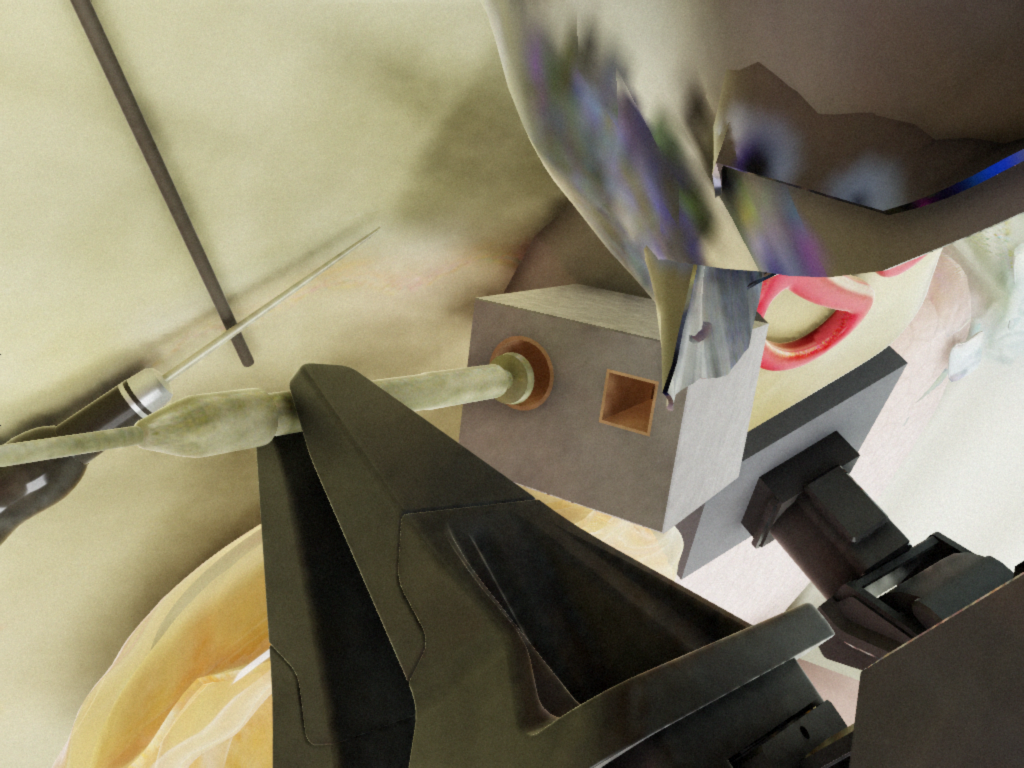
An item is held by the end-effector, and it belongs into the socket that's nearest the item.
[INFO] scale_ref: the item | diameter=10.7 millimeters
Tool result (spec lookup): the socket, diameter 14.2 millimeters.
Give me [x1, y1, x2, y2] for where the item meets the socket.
[360, 270, 560, 470]
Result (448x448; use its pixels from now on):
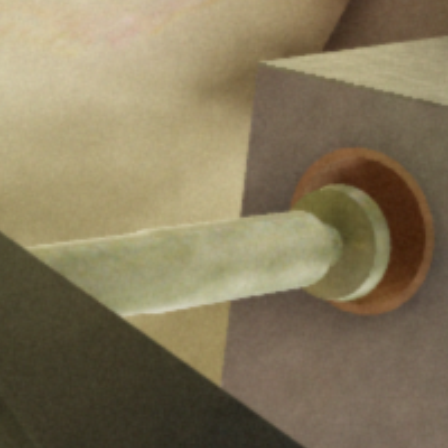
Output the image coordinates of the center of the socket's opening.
(359, 231)
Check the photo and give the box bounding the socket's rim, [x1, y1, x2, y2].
[296, 156, 425, 305]
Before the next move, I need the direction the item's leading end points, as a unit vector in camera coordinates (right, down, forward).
[0.53, -0.09, 0.84]
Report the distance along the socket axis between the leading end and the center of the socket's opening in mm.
5.3 mm
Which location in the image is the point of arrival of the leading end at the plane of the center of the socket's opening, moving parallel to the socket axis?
(379, 232)
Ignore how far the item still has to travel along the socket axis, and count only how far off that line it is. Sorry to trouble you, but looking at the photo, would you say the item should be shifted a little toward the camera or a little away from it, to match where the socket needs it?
away
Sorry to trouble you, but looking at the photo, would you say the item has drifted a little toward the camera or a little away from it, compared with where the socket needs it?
toward
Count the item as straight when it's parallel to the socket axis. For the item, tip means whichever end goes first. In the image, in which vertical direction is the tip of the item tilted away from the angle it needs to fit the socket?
Down
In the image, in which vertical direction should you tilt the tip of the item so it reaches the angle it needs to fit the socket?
Up
